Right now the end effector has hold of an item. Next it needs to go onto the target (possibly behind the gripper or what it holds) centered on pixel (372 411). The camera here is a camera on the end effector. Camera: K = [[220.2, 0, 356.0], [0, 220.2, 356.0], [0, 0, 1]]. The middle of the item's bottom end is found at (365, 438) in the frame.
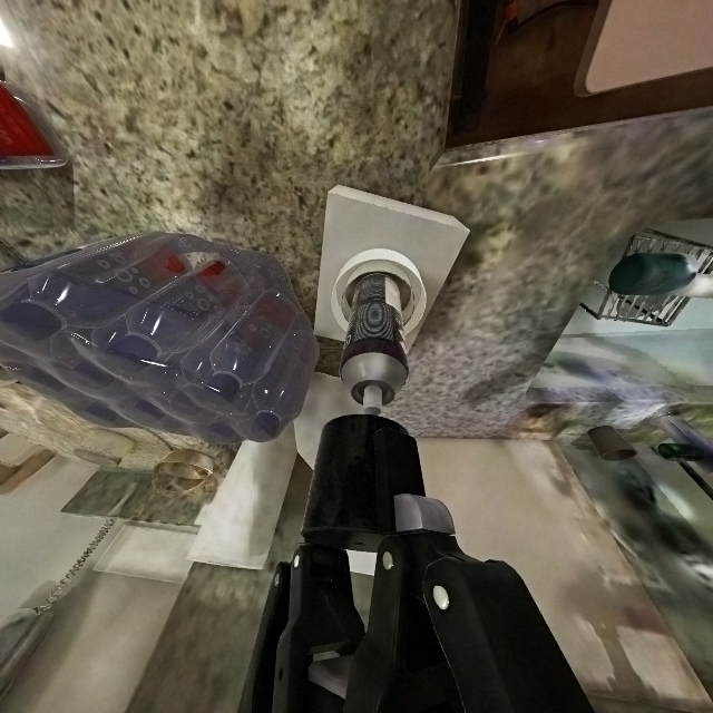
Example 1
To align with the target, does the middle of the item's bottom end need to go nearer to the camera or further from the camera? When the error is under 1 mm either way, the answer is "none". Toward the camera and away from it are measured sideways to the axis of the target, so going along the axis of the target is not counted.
nearer
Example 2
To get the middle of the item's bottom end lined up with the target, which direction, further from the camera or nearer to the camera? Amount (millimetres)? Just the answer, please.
2.6 mm nearer
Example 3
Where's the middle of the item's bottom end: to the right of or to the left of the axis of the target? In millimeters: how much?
3.3 mm left
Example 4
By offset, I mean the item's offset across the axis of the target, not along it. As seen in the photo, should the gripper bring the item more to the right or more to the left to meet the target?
It should bring it more to the right.
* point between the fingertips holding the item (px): (360, 447)
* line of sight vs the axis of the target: 56°
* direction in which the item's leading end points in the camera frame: [0.09, -0.67, 0.74]
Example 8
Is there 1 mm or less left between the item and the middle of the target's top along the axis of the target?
no
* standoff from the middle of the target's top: 17.1 mm
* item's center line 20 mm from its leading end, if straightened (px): (363, 475)
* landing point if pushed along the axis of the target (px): (366, 413)
